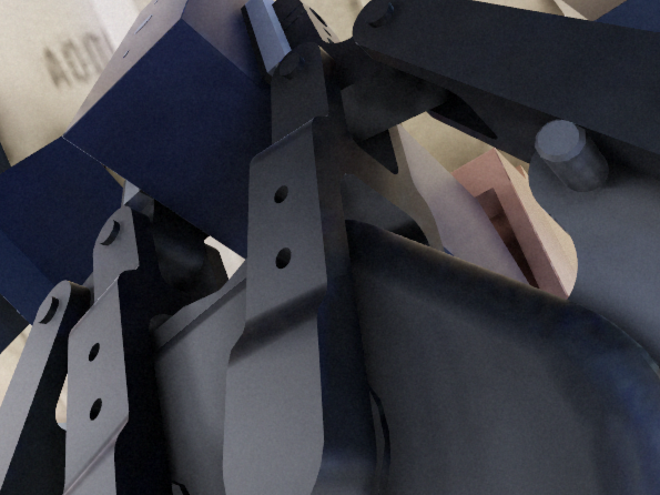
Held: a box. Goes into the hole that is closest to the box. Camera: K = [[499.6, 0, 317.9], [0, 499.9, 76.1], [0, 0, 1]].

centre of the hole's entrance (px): [486, 295]
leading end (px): [482, 293]
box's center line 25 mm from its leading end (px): [444, 261]
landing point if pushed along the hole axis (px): [490, 299]
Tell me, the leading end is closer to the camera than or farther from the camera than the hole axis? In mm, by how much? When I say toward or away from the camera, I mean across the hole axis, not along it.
2.2 mm closer
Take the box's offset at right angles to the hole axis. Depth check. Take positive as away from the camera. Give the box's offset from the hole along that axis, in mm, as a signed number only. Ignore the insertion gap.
-2.2
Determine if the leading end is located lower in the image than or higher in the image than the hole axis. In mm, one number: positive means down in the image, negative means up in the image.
0.5
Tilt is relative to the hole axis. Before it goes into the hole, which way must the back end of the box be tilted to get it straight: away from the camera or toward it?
The back end must be tilted 7° toward the camera.
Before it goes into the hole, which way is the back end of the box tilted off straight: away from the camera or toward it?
The back end is tilted 7° away from the camera.
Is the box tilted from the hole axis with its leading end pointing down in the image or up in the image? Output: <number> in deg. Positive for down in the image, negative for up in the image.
4
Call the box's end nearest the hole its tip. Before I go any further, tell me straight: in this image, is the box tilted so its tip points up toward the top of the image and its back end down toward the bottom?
No
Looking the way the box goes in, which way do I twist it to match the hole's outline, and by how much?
Clockwise, 10°
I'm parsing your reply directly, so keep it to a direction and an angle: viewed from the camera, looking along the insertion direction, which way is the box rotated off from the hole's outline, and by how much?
counterclockwise 10°
